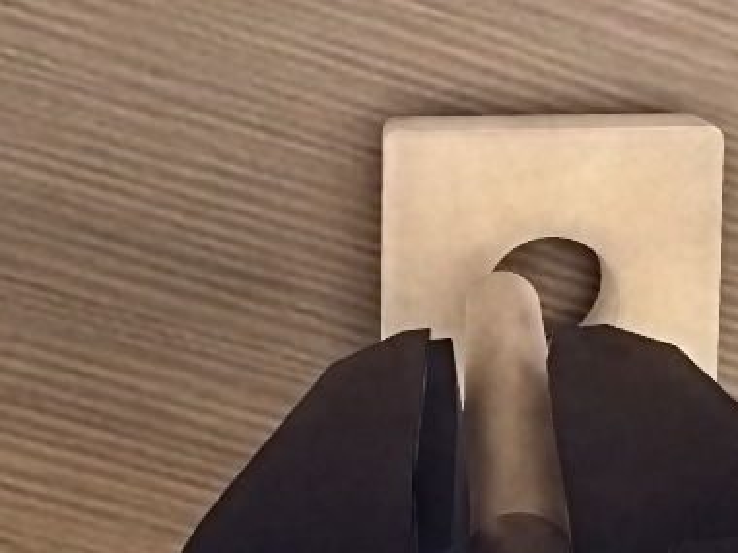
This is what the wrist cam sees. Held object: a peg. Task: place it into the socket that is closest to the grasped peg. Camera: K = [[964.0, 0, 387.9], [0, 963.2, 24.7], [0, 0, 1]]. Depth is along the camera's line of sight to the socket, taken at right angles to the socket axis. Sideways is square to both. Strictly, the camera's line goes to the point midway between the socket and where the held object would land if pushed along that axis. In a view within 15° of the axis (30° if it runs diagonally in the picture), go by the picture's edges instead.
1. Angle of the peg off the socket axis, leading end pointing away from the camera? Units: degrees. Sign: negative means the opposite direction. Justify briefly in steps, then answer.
Leading end at (502,303)
30 mm back along its center line: (512,442)
If it were straight, that would be at (550,425)
The difference has a component of 1.3 px away from the camera
At about 10.43 px/mm, that's 1.3 / 10.43 = 0.1 mm
Its rear end leans asin(0.1 / 30) = 0° that way
Answer: 0

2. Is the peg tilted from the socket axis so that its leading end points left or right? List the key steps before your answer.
Leading end at (502,303)
30 mm back along its center line: (512,442)
If it were straight, that would be at (550,425)
The difference has a component of 41.8 px left
At about 10.91 px/mm, that's 41.8 / 10.91 = 3.8 mm
Its rear end leans asin(3.8 / 30) = 7° that way, so its leading end points right
Answer: Right

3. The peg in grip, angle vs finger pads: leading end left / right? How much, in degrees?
0°

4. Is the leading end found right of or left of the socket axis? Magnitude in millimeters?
Left, 5.5 mm

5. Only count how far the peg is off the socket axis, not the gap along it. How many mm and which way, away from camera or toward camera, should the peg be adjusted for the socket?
4.7 mm away from the camera.
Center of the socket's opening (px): (552,305)
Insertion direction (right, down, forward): [-0.03, -0.09, 1.00]
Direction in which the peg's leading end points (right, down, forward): [0.09, -0.14, 0.99]
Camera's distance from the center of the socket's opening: 12.9 cm
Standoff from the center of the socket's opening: 4.1 mm
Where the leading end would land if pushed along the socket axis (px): (497,291)
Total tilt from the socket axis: 7°
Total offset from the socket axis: 7.3 mm
